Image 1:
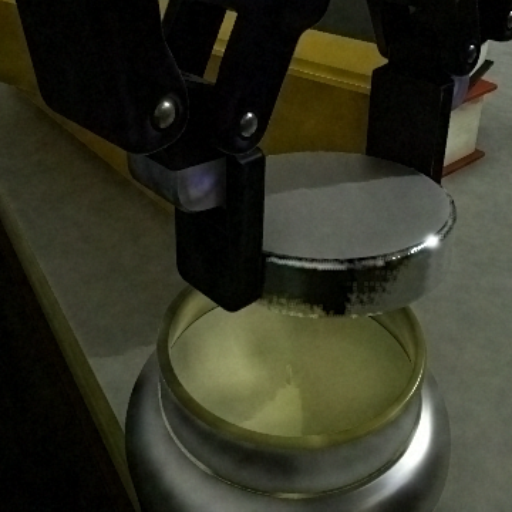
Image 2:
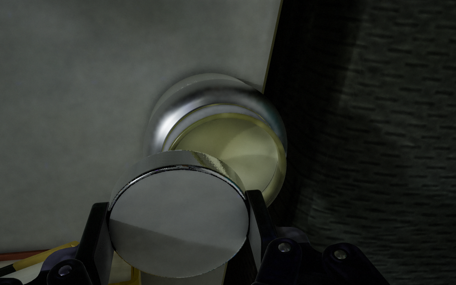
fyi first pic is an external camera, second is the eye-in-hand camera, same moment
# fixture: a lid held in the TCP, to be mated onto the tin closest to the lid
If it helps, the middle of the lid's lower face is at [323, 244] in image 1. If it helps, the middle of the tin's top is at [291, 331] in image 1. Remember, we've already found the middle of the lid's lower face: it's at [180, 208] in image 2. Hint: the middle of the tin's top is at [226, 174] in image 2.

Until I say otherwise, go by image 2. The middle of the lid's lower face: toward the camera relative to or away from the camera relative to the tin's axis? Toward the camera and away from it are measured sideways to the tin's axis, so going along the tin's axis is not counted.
away
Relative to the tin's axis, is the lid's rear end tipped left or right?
left
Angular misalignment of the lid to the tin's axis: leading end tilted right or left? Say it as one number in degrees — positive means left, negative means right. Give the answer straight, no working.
-5
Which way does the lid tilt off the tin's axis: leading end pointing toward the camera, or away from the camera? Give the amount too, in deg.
6 degrees toward
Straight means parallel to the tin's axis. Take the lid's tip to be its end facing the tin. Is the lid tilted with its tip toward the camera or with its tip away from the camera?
It's tilted 6° with its tip toward the camera.
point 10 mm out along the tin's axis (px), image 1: [293, 297]
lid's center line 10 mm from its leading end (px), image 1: [324, 209]
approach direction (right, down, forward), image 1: [-0.02, 0.86, 0.51]
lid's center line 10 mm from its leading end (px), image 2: [180, 222]
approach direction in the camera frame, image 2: [-0.19, -0.37, 0.91]
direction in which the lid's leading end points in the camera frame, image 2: [-0.12, -0.48, 0.87]
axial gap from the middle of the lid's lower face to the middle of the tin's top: 5.6 mm
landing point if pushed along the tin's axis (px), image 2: [179, 202]
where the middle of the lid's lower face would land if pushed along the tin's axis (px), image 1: [322, 262]
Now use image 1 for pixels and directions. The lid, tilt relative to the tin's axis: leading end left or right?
right
